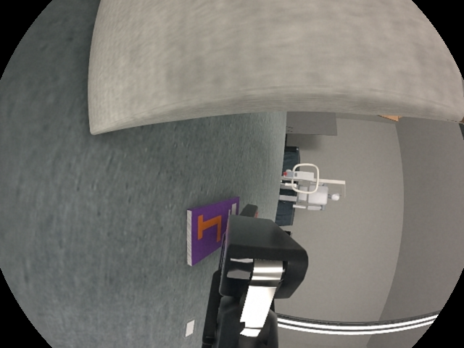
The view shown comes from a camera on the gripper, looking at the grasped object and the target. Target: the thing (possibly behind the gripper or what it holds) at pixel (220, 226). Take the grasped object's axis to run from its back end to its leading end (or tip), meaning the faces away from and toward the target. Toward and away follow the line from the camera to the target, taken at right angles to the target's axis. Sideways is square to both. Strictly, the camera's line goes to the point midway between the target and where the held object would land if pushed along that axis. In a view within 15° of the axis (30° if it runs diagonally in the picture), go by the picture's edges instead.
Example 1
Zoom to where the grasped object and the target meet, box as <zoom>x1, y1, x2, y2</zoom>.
<zoom>170, 170, 310, 310</zoom>
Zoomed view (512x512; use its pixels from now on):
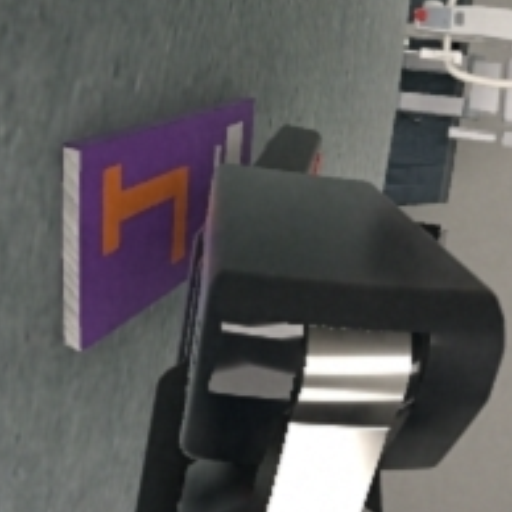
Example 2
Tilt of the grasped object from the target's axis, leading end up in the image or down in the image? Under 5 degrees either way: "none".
none
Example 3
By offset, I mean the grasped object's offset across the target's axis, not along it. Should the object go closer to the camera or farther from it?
Closer
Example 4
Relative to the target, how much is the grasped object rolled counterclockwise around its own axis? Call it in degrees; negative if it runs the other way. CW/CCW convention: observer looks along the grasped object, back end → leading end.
3
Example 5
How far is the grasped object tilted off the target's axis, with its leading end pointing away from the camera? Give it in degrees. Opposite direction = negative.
-13
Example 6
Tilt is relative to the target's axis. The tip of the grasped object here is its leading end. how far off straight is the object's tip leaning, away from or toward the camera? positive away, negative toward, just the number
-13°
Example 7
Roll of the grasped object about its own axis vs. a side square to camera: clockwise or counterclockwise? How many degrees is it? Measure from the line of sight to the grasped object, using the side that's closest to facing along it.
counterclockwise, 27 degrees
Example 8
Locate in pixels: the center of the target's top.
x=183, y=205
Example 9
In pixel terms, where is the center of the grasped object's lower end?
x=232, y=243
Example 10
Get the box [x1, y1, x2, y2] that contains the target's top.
[81, 97, 255, 353]
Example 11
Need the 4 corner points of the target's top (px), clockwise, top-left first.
x=81, y=146, x=255, y=97, x=244, y=238, x=81, y=353
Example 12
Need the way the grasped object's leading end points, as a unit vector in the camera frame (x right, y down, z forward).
[-0.95, -0.18, 0.24]
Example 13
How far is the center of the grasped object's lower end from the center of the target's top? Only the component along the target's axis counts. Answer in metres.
0.019 m
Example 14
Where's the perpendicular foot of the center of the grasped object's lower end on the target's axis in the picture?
x=232, y=217
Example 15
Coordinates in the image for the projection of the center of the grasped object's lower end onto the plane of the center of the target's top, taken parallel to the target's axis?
x=184, y=231
